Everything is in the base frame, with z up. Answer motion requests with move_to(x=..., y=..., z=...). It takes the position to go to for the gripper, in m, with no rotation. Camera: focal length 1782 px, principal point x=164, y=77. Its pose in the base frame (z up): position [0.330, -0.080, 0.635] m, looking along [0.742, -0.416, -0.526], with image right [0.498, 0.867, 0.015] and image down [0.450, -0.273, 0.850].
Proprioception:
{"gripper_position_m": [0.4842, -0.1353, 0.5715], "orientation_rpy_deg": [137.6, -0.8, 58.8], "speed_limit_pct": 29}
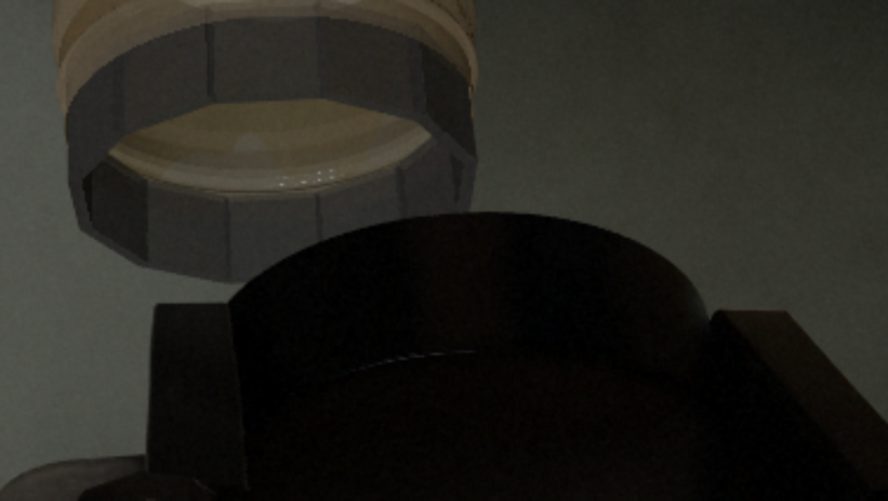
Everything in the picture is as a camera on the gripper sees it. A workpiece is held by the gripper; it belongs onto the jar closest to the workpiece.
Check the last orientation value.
[137.6, -0.8, 58.8]
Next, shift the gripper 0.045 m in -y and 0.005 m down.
move_to(x=0.4842, y=-0.1803, z=0.5665)
